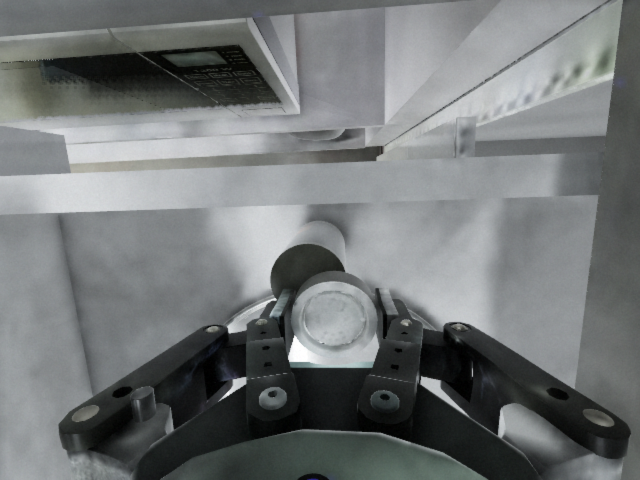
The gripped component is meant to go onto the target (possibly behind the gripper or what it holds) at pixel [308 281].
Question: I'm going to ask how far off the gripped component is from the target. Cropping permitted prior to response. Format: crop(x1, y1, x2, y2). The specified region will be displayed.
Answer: crop(210, 200, 460, 450)
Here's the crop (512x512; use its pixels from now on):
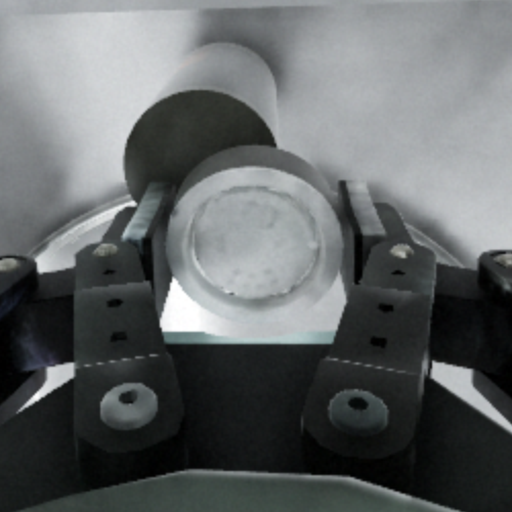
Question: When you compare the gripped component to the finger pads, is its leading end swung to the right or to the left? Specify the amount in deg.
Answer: 0°
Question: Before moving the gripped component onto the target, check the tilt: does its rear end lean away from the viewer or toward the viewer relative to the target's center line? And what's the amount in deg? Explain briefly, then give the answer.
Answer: If it were straight, the gripped component would be seen about 23° from end-on
It's seen about 30° from end-on
Its rear end leans 30 - 23 = 7° away from the viewer, so its leading end points toward the viewer
So: away, 7°
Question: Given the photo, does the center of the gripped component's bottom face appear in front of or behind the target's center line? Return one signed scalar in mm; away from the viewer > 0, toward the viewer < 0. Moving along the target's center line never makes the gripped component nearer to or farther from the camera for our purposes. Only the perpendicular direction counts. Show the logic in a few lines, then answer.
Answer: Leading end at (255, 221), target at (201, 166)
Gap along the axis ≈ 8.9 mm
Pushed straight on, it lands at (255, 207)
Its miss has a component of 32.7 px away from the viewer
Scale that way ≈ 3.68 px/mm
Offset = 32.7 / 3.68 = 8.9 mm
So: 8.9
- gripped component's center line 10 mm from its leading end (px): (254, 242)
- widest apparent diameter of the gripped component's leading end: 166 px
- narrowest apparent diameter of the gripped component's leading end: 146 px
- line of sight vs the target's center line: 19°
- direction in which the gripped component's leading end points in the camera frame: [0.06, -0.31, 0.95]
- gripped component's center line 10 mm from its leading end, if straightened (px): (254, 238)
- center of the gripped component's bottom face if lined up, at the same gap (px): (198, 178)
